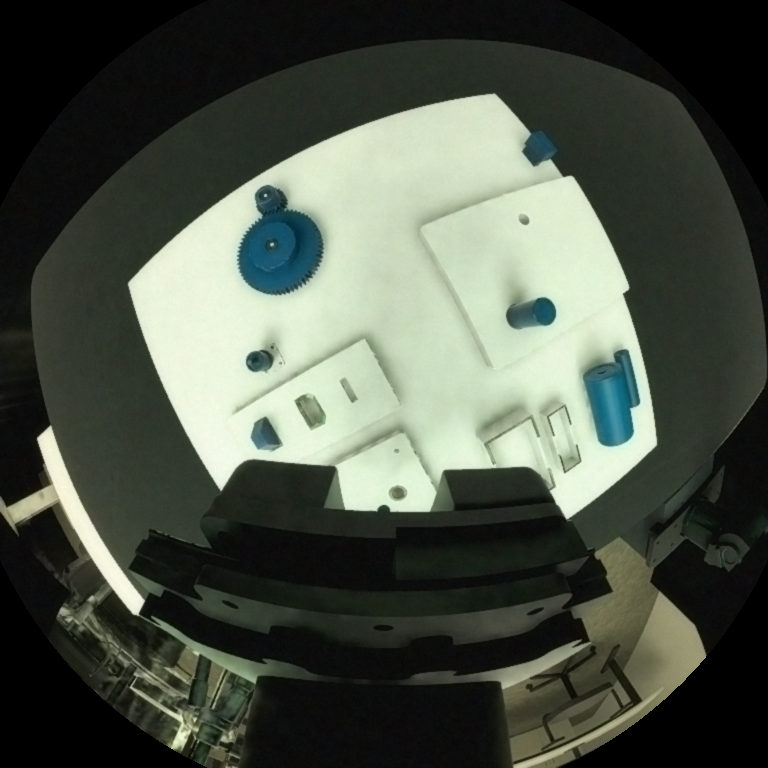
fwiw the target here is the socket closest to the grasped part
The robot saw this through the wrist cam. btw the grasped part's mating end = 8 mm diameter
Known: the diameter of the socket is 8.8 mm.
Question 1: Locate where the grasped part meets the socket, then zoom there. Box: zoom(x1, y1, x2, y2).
zoom(340, 440, 440, 540)
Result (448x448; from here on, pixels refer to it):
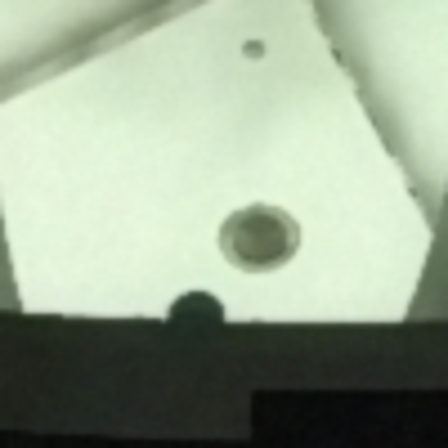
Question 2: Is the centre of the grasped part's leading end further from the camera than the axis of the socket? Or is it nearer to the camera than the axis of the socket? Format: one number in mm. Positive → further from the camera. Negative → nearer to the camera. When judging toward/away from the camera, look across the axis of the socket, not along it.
-3.6
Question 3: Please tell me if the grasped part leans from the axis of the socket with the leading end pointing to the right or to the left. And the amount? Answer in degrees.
Unclear from this view: somewhere between 21° left and 23° right. I'd look again from closer, or from another side.
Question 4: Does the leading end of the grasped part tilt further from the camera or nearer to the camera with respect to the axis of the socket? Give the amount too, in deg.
Can't tell exactly from this view: probably between 30° nearer and 14° further. A closer look or another angle would help.
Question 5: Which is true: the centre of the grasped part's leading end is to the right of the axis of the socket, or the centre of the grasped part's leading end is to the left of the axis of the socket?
Left
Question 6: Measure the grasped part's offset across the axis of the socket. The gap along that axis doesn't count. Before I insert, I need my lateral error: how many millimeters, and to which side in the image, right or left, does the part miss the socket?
10.2 mm, left
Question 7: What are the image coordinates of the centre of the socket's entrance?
(261, 238)
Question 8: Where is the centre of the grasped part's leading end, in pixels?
(196, 315)
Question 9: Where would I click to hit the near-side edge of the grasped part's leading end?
(194, 288)
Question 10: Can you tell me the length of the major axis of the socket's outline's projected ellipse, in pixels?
56 px
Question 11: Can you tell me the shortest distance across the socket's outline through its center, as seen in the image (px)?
48 px
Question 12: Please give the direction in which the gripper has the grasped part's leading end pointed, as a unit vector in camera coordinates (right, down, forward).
[0.00, 0.02, 1.00]
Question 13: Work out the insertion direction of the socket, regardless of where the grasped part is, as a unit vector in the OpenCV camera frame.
[-0.01, -0.13, 0.99]
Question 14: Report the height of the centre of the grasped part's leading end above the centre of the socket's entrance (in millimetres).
28.0 mm
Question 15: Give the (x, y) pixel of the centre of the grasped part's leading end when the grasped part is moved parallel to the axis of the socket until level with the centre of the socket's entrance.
(195, 222)
